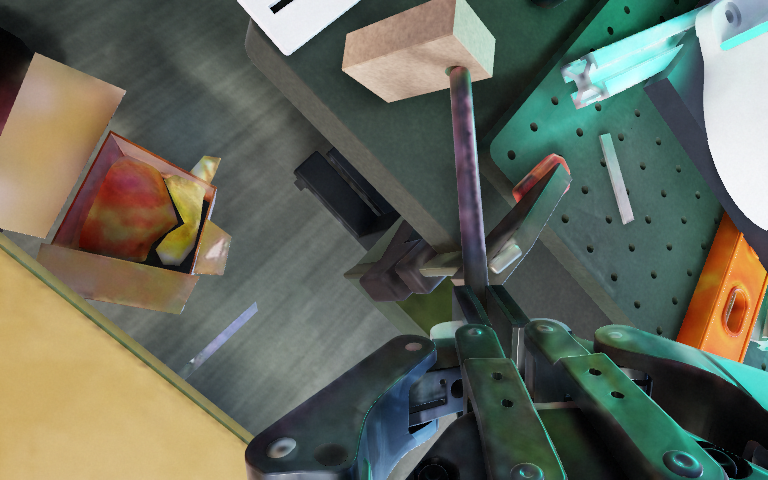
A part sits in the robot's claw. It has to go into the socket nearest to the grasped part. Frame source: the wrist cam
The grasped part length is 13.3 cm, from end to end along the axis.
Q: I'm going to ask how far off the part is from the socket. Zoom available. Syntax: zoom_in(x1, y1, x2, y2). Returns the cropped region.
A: zoom_in(390, 50, 490, 150)
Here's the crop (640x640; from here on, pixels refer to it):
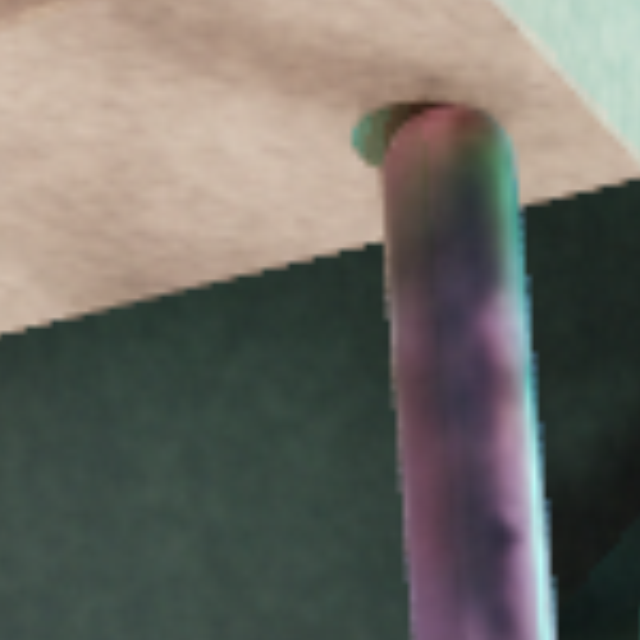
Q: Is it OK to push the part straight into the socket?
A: No. Swing the part's tail end 9° left and 4° away from the camera, pivoting on its leading end. Shift the part 1.4 mm left and 4.8 mm away from the camera. Then push it straight in.
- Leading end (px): x=445, y=134
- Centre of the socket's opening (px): x=425, y=139
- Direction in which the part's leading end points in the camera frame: [-0.03, -0.97, 0.23]
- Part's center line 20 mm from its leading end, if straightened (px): x=418, y=407
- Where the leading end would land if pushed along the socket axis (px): x=448, y=103
